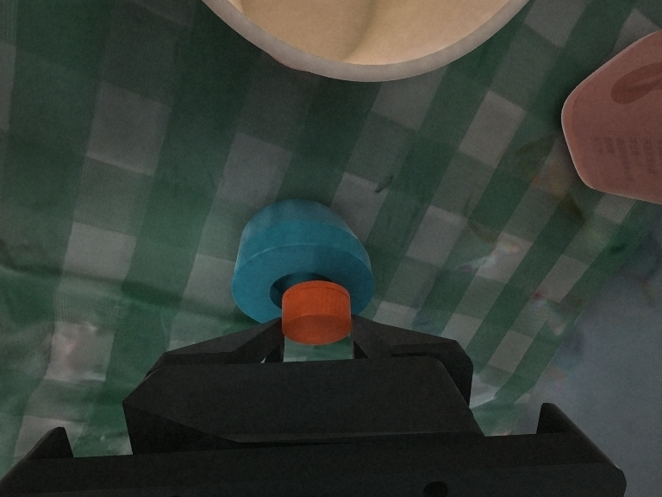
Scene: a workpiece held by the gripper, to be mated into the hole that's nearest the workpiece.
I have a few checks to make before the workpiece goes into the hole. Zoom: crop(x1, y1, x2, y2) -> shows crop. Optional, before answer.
crop(230, 230, 400, 400)
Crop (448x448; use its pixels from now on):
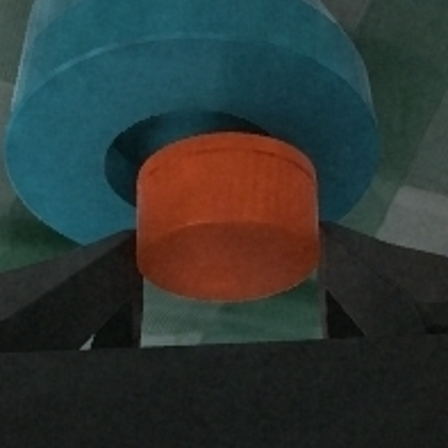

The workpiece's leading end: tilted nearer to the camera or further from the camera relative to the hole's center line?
nearer

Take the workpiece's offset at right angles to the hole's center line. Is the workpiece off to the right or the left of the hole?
It's off to the right.

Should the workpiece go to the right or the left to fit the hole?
It should go to the left.
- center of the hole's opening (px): [194, 169]
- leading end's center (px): [227, 183]
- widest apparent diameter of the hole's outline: 180 px
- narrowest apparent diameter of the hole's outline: 110 px
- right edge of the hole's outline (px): [284, 167]
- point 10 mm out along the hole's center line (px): [194, 214]
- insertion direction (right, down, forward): [-0.05, -0.70, 0.71]
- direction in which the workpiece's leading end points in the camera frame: [-0.05, -0.76, 0.64]
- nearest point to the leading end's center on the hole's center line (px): [194, 185]
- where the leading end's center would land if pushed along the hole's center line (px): [226, 167]
